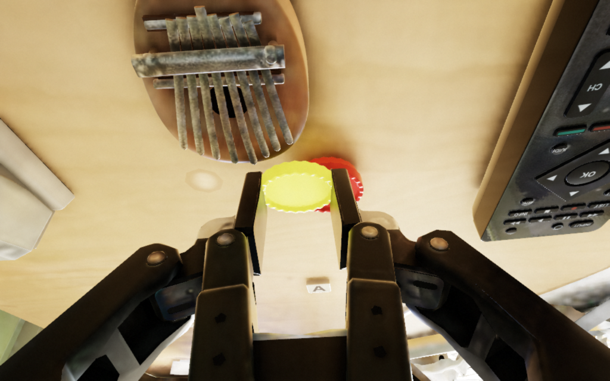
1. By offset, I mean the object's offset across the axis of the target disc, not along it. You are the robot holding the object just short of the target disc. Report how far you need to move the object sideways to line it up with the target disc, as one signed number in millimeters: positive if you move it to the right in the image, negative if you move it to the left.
+13.8 mm
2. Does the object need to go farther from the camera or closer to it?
Farther from the camera, by 15.9 mm.
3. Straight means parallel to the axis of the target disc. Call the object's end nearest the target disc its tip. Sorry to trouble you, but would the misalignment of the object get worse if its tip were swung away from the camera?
No
